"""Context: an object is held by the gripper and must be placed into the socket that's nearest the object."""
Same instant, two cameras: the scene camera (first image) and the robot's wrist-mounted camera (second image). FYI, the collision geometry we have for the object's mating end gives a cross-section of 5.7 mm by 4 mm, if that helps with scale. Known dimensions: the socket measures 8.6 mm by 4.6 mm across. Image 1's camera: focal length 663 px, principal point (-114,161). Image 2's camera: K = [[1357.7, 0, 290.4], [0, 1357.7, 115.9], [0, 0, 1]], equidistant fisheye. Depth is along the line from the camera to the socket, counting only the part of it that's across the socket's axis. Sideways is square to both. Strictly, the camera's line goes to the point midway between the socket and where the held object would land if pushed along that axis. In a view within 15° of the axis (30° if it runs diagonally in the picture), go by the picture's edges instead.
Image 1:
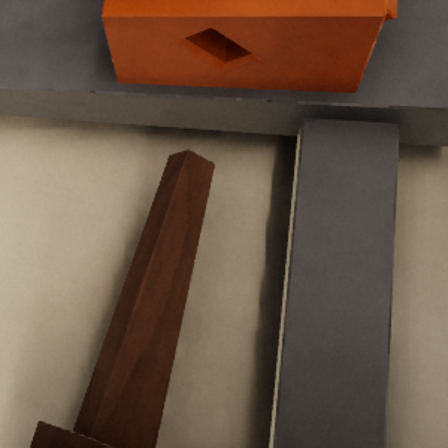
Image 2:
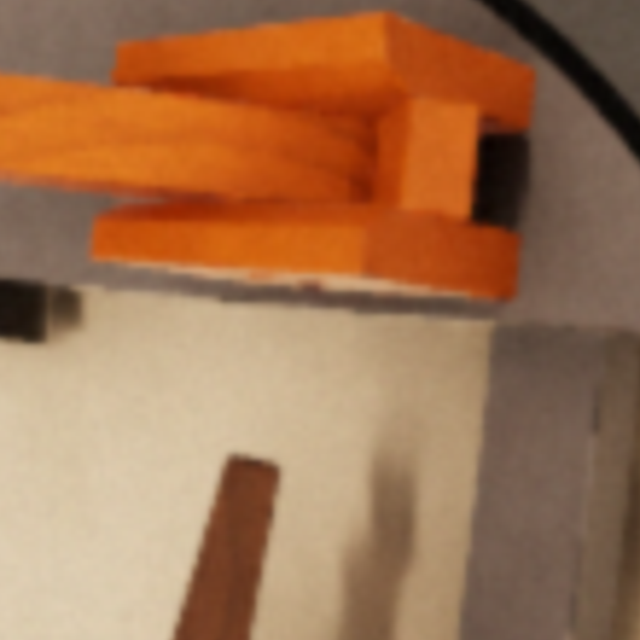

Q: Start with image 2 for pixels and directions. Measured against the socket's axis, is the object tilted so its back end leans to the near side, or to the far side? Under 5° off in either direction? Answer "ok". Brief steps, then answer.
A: If it were straight, the object would be seen about 96° from end-on
It's seen about 97° from end-on
Its back end leans 97 - 96 = 1° to the far side, so its leading end points to the near side
Answer: ok
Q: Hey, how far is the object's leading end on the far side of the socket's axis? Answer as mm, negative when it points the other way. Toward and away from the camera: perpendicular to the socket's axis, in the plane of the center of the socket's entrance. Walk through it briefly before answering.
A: Image 2: leading end at (254,460), socket at (271,276)
Image 1: leading end at (192,158), socket at (217,49)
Let g be the gap along the axis, d the offset away from image 2's camera, and s the offset to the right in image 2
s ≈ 0.0 mm
In image 2 it looks 16.4 mm out along the axis: 1.0 g + 0.04 d = 16.4
In image 1 it looks -1.5 mm across the axis (right is positive): -0.68 d + 0.73 s = -1.5
Solving: g = 16.3 mm, d = 2.2 mm
Answer: +2.2
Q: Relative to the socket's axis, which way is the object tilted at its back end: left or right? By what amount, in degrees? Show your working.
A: Leading end at (254,460)
10 mm back along its center line: (229,568)
If it were straight, that would be at (244,571)
The difference has a component of 15.9 px left
At about 11.34 px/mm, that's 15.9 / 11.34 = 1.4 mm
Its back end leans asin(1.4 / 10) = 8° that way, so its leading end points right
Answer: left, 8°
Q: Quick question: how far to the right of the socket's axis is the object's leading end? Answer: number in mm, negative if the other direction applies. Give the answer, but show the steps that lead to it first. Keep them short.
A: Leading end at (254,460), socket at (271,276)
Gap along the axis ≈ 16.3 mm
Pushed straight in, it lands at (271,277)
Its miss has a component of 0.3 px right
Scale that way ≈ 11.44 px/mm
Offset = 0.3 / 11.44 = 0.0 mm
Answer: 0.0
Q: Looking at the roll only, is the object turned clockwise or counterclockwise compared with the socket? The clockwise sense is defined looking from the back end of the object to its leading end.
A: counterclockwise
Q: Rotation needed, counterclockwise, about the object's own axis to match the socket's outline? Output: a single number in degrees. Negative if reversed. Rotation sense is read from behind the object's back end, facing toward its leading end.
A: -9
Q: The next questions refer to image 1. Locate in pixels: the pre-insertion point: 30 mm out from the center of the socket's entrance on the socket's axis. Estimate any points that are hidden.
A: (192,253)
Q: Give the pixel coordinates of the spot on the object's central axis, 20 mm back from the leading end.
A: (154,294)
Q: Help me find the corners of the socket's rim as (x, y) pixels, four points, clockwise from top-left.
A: (181,42), (210,30), (253,56), (223,66)
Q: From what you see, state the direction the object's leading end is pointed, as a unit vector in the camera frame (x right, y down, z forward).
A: [0.38, -0.88, 0.30]
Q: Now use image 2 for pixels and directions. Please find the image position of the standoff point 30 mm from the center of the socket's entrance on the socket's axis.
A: (240,616)
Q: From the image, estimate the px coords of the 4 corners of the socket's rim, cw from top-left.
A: (218,272), (222,270), (325,280), (317,281)
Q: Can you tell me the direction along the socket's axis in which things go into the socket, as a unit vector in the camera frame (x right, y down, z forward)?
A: [0.09, -0.98, 0.16]
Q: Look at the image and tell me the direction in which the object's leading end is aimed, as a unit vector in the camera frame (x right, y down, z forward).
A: [0.23, -0.96, 0.13]
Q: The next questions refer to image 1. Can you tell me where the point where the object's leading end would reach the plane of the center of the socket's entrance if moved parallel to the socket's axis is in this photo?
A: (205,54)
